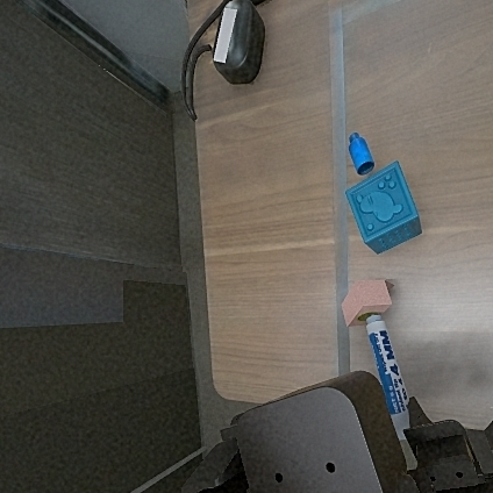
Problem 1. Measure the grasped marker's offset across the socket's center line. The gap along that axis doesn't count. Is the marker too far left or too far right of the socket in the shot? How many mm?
Right, 5.1 mm
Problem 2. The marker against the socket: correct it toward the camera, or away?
away
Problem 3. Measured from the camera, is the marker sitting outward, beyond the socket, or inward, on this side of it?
Inward
